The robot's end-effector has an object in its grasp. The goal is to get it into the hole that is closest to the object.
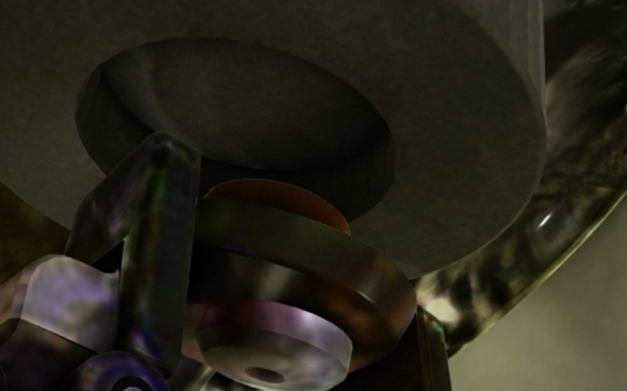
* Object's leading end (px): x=277, y=214
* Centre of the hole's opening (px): x=234, y=150
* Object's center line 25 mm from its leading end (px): x=239, y=362
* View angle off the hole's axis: 54.7°
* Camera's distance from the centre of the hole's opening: 14.4 cm

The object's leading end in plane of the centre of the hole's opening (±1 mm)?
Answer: No
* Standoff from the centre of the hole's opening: 7.7 mm
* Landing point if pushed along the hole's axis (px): x=284, y=175
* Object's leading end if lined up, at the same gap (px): x=225, y=190
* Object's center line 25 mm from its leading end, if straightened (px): x=251, y=359

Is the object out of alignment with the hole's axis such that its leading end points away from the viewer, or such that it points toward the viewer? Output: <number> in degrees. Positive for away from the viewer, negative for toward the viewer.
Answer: -5.3

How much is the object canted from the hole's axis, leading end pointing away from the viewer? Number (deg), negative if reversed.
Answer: -5.3

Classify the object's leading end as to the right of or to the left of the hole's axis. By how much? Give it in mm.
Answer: Right, 8.8 mm

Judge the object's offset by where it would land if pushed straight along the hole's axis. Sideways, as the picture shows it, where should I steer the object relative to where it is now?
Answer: Further left

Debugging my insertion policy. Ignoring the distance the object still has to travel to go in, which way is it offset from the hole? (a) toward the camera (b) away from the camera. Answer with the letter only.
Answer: b

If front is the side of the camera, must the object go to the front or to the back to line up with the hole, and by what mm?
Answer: To the front, 4.1 mm.

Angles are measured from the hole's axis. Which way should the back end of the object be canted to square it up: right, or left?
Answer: It should be canted right.
